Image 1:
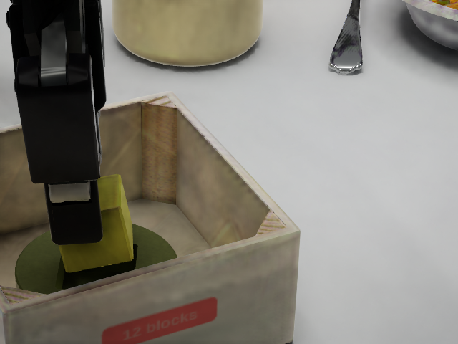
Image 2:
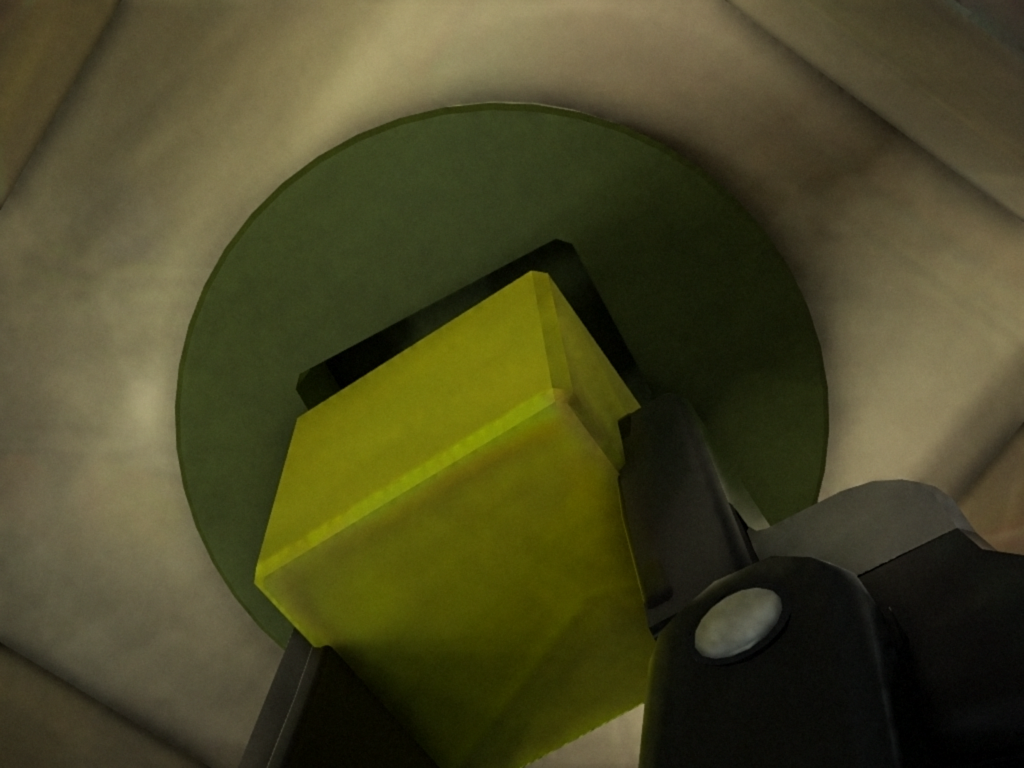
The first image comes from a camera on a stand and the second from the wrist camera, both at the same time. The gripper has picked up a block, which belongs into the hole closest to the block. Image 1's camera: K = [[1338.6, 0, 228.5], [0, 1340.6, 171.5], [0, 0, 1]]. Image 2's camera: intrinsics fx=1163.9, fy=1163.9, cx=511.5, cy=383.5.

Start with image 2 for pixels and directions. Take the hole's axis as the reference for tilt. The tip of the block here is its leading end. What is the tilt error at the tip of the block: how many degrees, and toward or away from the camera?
11° toward the camera
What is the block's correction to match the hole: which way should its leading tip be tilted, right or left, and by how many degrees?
Right, 4 degrees
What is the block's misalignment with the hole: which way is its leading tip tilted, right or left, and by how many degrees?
Left, 4 degrees
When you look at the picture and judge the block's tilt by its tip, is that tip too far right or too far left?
The tip is too far left.
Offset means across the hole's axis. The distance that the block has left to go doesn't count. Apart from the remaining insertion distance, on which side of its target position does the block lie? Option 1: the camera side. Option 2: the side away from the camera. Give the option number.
1
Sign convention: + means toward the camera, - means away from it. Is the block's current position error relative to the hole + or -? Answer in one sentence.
The error is +.
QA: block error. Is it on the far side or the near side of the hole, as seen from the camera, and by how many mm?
Near side, 1.6 mm
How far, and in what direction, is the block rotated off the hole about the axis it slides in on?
5 degrees counterclockwise
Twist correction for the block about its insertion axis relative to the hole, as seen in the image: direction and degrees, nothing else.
clockwise 5°
